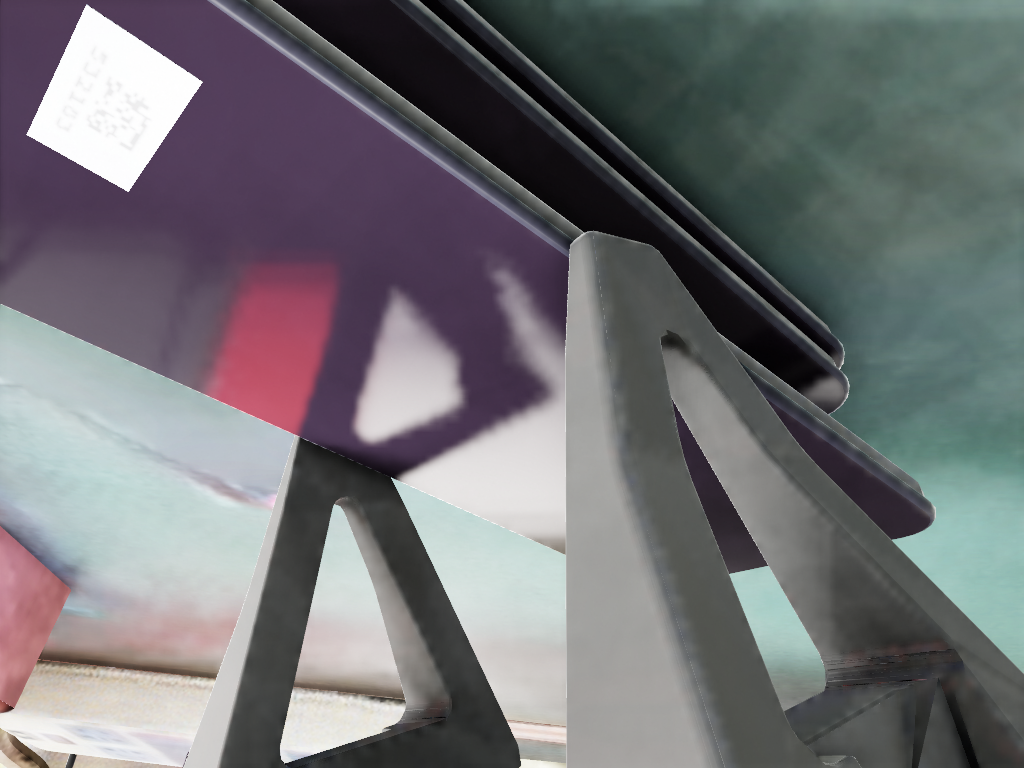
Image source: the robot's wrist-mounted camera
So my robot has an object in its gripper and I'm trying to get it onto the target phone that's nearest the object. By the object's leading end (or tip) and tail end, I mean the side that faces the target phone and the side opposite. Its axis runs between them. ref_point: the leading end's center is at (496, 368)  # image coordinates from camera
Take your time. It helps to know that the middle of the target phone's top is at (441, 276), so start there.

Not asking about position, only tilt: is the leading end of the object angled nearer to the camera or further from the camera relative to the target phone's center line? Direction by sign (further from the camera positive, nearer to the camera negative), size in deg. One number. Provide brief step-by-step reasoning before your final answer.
If it were straight, the object would be seen about 51° from end-on
It's seen about 57° from end-on
Its tail end leans 57 - 51 = 6° further from the camera, so its leading end points nearer to the camera
So: -6
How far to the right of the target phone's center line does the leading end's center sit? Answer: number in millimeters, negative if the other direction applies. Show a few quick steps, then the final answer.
Leading end at (496, 368), target phone at (441, 276)
Gap along the axis ≈ 20.6 mm
Pushed straight on, it lands at (510, 284)
Its miss has a component of 68.5 px to the right
Scale that way ≈ 5.28 px/mm
Offset = 68.5 / 5.28 = 13.0 mm
So: +13.0
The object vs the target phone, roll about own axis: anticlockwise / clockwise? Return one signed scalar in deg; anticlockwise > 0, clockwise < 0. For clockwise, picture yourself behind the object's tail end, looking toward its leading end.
-1
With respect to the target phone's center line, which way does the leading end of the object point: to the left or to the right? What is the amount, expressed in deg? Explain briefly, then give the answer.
Leading end at (496, 368)
10 mm back along its center line: (488, 418)
If it were straight, that would be at (489, 414)
The difference has a component of 0.6 px to the right
At about 6.0 px/mm, that's 0.6 / 6.0 = 0.1 mm
Its tail end leans asin(0.1 / 10) = 1° that way, so its leading end points to the left
So: left, 1 degree
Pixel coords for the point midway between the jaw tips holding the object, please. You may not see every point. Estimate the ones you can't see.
(441, 352)
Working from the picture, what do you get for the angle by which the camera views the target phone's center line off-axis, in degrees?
46 degrees
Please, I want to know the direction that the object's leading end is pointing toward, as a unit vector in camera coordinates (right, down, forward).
[0.12, -0.84, 0.53]
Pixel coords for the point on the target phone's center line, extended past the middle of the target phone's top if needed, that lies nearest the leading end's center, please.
(422, 359)
